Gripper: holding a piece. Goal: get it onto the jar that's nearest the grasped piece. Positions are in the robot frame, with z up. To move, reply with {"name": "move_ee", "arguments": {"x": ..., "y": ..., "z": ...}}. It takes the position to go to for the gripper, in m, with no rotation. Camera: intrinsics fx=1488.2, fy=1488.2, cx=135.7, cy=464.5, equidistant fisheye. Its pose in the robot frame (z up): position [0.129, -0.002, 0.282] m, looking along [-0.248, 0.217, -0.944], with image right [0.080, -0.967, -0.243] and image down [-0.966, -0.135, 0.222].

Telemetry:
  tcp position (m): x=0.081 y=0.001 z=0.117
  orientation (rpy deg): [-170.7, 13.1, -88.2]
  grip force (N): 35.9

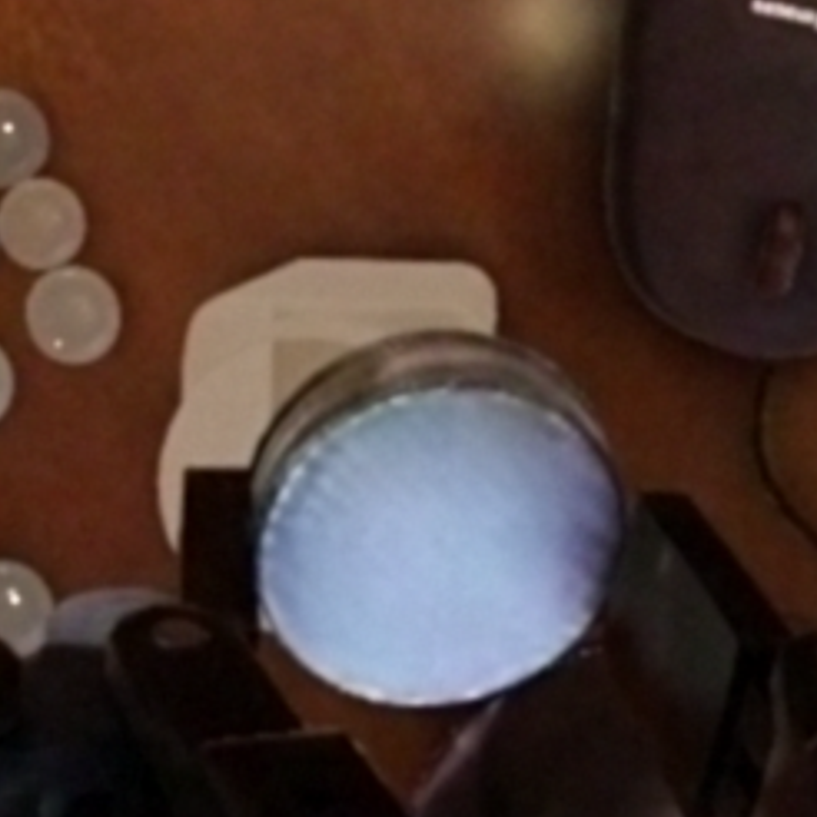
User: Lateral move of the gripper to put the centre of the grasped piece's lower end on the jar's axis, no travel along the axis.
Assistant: {"name": "move_ee", "arguments": {"x": 0.078, "y": 0.016, "z": 0.117}}

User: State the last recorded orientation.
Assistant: [-170.7, 13.1, -88.2]
